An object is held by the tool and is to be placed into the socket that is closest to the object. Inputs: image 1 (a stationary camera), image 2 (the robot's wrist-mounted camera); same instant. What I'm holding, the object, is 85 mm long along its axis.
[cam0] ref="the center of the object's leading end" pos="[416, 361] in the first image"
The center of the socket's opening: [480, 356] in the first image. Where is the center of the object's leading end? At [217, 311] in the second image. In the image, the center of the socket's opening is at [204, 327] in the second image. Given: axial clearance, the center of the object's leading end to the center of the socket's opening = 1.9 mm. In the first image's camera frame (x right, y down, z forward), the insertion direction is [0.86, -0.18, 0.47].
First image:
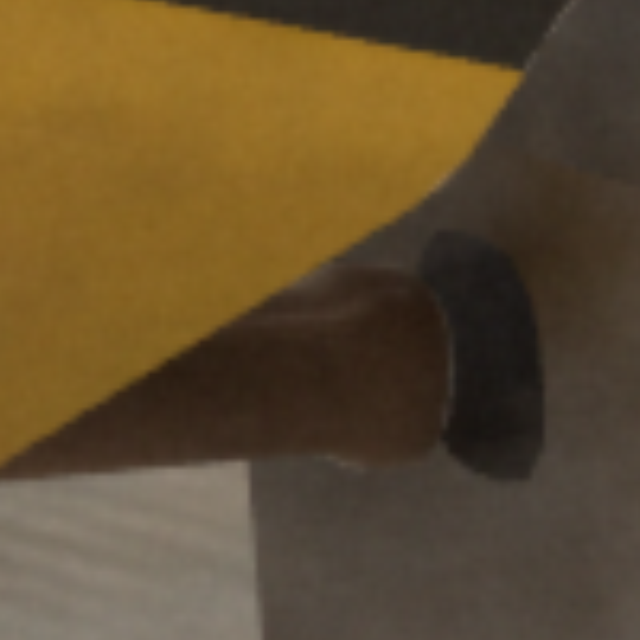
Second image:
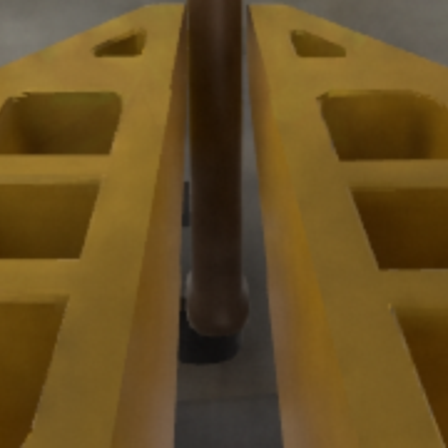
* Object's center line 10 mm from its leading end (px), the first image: [197, 380]
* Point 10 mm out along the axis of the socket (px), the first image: [262, 401]
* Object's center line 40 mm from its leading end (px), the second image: [214, 34]
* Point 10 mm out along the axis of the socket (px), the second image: [201, 255]
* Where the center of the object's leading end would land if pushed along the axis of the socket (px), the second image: [217, 325]
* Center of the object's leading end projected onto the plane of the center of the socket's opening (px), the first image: [458, 352]

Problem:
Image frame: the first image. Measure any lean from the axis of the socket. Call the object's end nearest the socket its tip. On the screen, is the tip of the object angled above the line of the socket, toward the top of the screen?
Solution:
No

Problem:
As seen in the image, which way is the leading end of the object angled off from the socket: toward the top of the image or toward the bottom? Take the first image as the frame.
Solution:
bottom

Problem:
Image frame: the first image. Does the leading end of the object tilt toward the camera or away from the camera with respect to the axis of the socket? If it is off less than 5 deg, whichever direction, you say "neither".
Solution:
neither

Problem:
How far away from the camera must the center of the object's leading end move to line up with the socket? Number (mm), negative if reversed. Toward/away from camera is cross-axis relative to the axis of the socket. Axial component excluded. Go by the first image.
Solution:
-2

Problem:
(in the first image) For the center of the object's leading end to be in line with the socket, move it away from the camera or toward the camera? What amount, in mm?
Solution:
Toward, 2 mm

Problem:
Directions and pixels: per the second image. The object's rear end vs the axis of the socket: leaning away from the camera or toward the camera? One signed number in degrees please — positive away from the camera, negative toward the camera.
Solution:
-6
